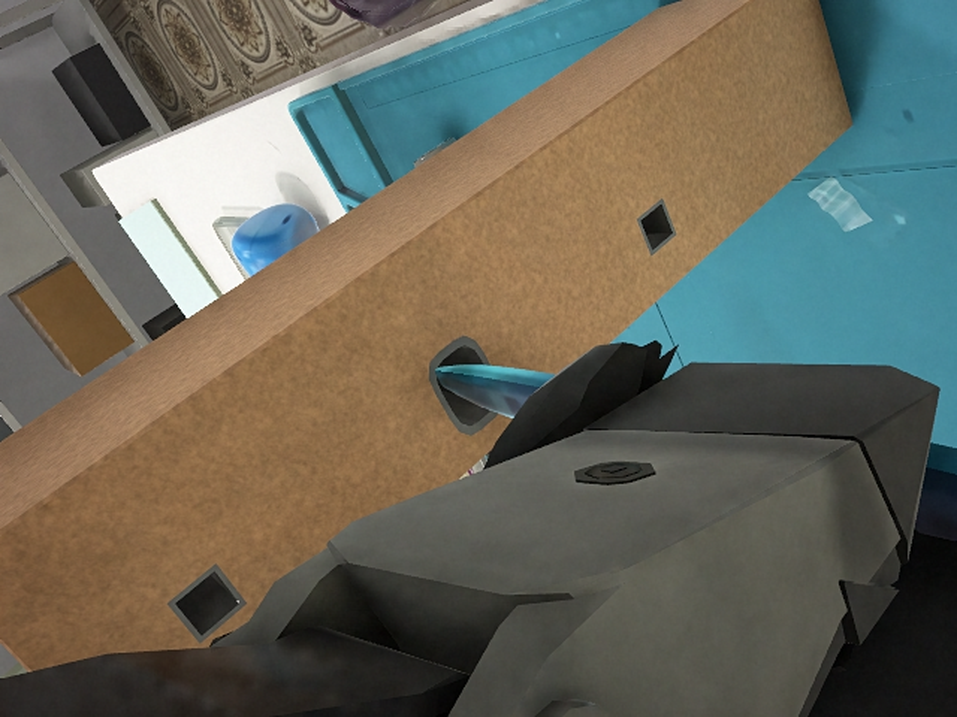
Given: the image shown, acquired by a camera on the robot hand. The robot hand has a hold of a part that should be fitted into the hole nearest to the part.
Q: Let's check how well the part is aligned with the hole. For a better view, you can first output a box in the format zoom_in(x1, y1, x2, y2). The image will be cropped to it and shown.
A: zoom_in(280, 250, 530, 500)
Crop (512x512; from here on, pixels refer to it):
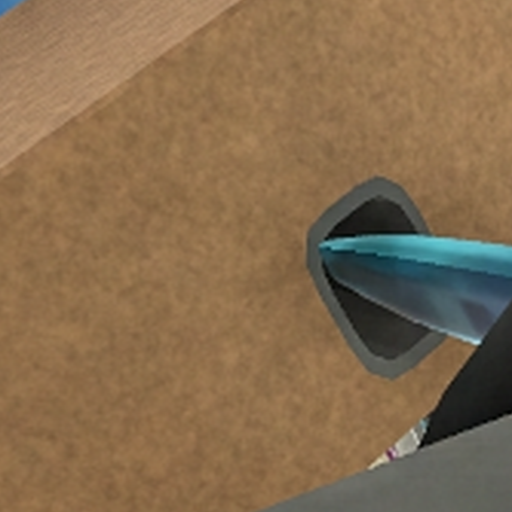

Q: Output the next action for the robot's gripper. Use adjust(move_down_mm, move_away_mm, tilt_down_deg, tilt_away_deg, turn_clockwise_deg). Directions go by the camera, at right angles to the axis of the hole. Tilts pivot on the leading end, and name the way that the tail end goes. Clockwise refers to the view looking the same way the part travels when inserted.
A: adjust(0.5, 7.7, -1, 0, 0)

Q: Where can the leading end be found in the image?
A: [332, 261]

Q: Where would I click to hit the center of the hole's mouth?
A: [385, 278]

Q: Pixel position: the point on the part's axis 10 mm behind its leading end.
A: [408, 278]

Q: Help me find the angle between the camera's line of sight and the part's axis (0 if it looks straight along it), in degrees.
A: 33°

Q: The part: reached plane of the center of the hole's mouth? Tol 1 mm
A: no

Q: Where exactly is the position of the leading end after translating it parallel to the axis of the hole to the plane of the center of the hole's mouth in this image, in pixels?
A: [305, 255]

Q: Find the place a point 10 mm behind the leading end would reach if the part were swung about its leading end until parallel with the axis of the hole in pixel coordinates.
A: [408, 277]
